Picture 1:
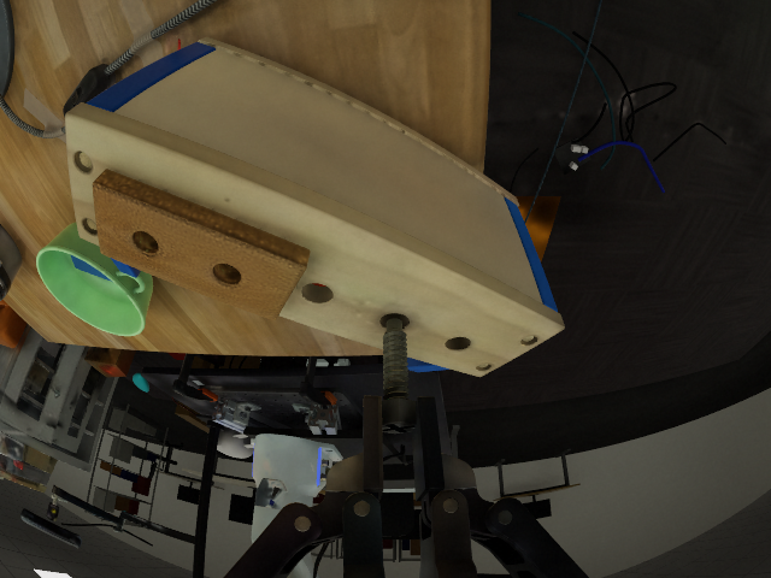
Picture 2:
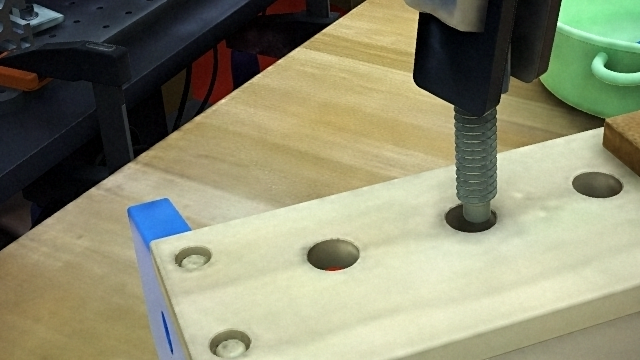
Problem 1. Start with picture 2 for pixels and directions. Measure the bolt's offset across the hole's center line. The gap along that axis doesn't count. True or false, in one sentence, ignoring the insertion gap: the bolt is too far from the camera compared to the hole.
False, it is not too far from the camera.
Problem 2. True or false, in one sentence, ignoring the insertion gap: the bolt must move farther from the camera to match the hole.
True, it must move farther from the camera.
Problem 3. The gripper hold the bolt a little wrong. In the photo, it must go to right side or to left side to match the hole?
Left side
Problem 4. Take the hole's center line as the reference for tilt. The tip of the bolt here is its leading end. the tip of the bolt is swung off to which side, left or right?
right
